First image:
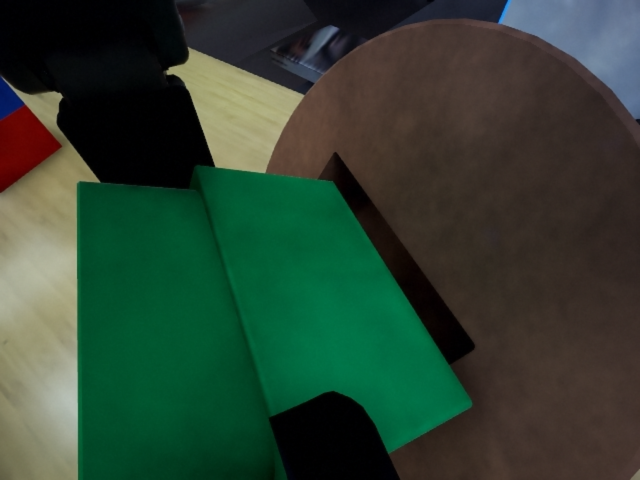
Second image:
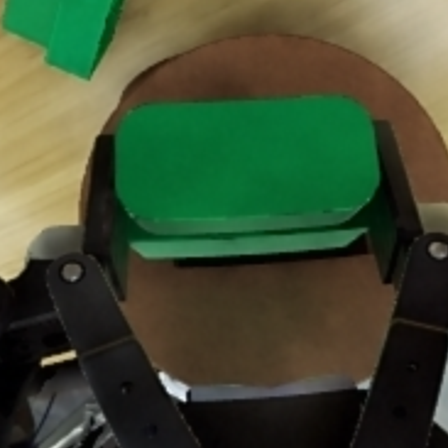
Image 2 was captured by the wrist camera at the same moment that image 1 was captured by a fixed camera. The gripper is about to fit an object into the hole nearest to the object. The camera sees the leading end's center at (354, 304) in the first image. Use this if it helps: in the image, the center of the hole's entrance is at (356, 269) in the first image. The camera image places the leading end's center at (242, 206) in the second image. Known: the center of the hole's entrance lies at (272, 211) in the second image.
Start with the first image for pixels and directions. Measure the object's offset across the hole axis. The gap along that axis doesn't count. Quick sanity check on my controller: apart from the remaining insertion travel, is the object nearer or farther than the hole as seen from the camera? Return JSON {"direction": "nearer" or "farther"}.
{"direction": "nearer"}
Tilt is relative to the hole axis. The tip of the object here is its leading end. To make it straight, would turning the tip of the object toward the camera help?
No
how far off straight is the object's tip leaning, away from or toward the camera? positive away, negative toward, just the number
-3°
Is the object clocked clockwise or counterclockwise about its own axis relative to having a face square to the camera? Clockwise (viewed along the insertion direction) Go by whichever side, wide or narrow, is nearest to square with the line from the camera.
Counterclockwise
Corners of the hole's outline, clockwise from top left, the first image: (335, 150), (477, 347), (380, 408), (288, 226)
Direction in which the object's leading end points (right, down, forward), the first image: [0.81, -0.01, 0.59]
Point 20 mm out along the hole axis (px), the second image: (275, 202)
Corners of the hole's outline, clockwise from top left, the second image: (169, 165), (366, 153), (378, 253), (173, 268)
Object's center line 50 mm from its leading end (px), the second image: (246, 166)
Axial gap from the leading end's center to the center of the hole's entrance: 5.8 mm
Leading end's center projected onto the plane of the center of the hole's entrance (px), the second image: (242, 208)
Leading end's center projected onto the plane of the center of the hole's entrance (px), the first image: (369, 301)
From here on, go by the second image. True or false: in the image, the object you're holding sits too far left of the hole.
True
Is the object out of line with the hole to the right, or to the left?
left
